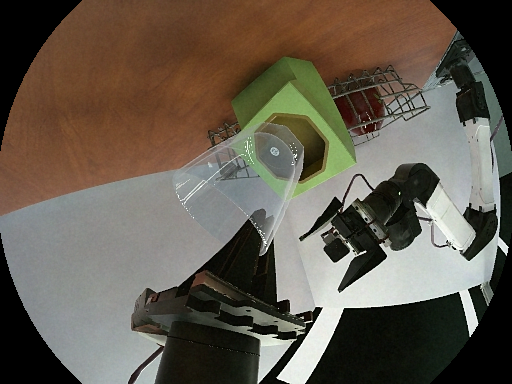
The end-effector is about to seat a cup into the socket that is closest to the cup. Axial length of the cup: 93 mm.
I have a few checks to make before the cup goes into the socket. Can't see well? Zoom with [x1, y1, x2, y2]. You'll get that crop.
[170, 50, 380, 260]
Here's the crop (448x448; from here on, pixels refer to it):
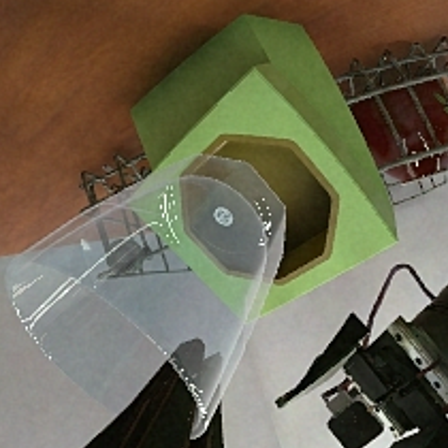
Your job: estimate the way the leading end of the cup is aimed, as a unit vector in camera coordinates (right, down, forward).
[0.52, -0.65, 0.56]
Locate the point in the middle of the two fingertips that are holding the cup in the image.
x=192, y=355
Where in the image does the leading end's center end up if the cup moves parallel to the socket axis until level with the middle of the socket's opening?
x=232, y=204
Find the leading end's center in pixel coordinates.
x=225, y=214
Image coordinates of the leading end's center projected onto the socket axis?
x=249, y=225
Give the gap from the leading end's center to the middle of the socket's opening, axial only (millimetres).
11.7 mm
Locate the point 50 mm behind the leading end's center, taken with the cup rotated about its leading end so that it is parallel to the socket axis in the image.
x=181, y=272
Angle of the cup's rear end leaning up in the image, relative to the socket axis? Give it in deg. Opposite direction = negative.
-7.1
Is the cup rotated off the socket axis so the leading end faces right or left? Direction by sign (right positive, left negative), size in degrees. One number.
7.8
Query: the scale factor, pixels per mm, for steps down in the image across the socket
1.8
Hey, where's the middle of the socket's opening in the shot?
x=255, y=214
